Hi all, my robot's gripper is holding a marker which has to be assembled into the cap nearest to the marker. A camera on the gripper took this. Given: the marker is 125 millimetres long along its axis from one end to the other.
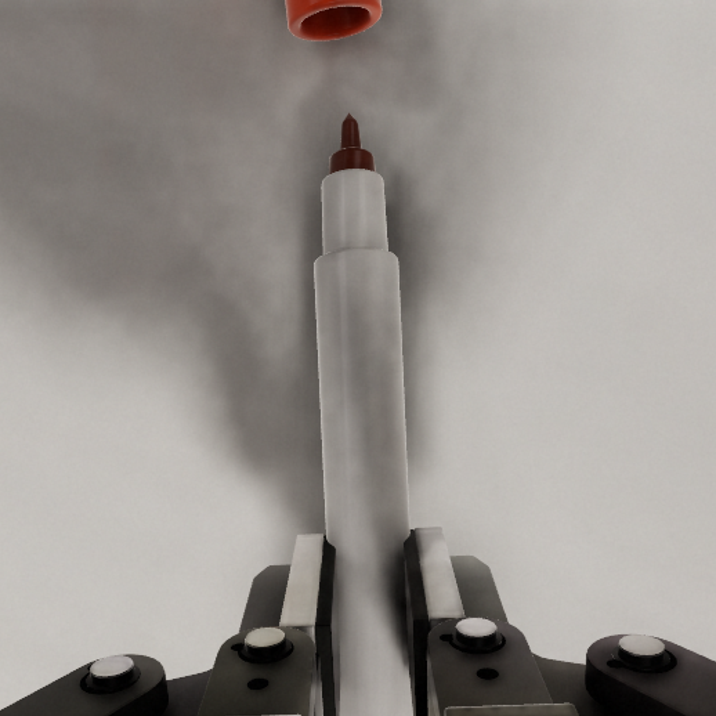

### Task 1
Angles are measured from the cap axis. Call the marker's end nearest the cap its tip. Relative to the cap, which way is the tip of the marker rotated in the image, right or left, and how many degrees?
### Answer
Right, 5.0 degrees
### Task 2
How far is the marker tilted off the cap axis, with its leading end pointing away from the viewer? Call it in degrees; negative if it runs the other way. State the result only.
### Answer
12.8
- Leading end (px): (349, 112)
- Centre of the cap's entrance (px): (335, 23)
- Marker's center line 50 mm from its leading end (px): (361, 396)
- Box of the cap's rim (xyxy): [301, 7, 369, 37]
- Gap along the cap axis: 14.3 mm
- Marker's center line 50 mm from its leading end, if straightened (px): (386, 395)
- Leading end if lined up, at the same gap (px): (347, 113)
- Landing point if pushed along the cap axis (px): (337, 21)
